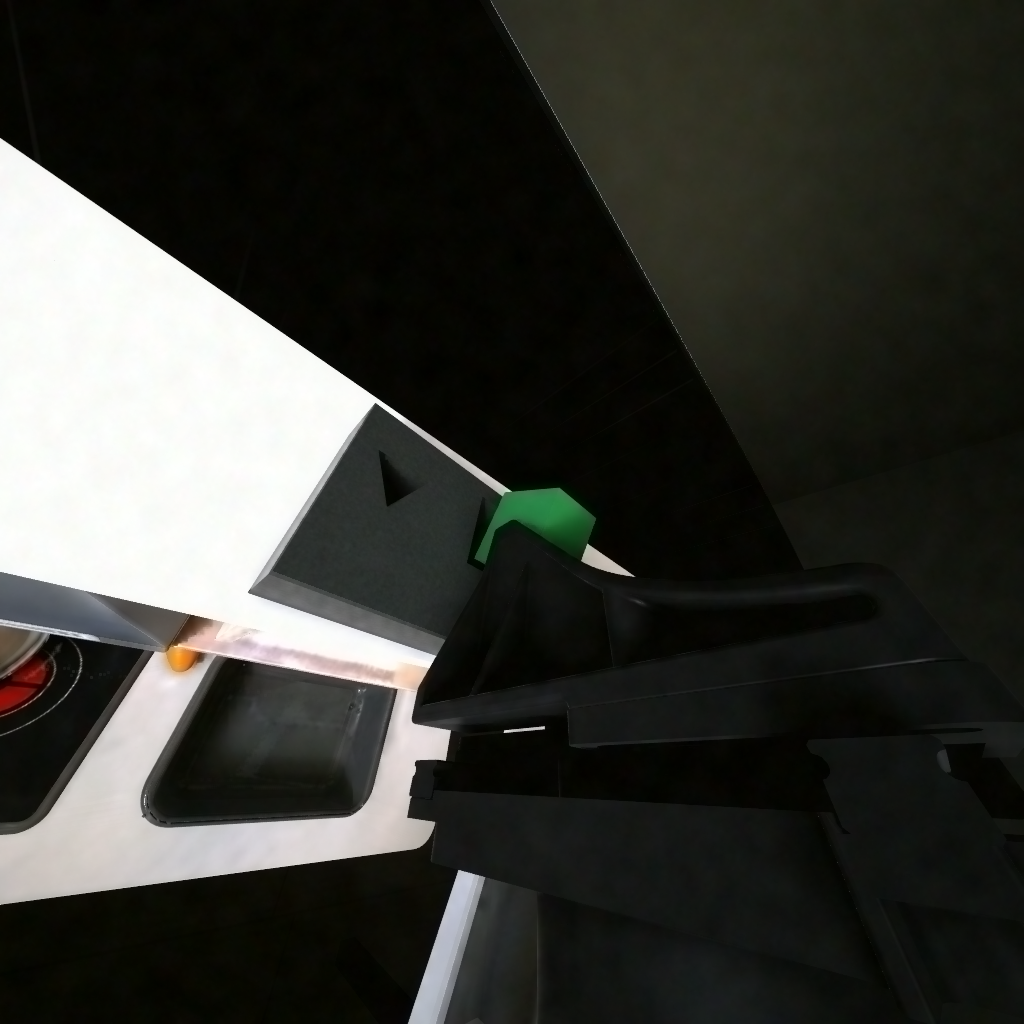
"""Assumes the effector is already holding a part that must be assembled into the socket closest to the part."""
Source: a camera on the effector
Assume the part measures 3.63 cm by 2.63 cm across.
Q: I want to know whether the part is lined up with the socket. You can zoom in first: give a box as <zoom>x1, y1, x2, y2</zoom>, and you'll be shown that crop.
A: <zoom>400, 420, 590, 610</zoom>
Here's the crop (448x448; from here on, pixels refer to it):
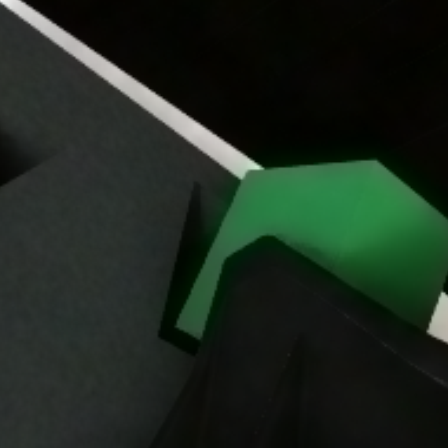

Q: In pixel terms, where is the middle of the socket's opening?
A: [228, 285]

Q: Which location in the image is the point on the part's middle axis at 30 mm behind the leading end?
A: [352, 284]

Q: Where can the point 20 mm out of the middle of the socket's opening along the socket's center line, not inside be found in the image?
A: [294, 256]

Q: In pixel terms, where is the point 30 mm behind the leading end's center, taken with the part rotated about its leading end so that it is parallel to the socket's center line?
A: [367, 227]

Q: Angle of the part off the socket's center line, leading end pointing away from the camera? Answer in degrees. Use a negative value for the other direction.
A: 17

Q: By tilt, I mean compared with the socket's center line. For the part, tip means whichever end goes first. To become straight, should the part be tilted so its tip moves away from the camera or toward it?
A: It should be tilted so its tip moves toward the camera.

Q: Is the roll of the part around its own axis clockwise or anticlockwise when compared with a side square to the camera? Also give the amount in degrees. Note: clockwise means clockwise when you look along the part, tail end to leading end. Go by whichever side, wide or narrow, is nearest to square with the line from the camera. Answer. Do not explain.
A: Clockwise, 22 deg

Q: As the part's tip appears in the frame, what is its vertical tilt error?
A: Tip tilted up

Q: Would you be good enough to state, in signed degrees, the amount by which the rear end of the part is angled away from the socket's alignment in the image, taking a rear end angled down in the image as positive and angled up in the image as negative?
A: +16°

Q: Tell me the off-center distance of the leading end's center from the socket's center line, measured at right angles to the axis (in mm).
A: 0.3 mm
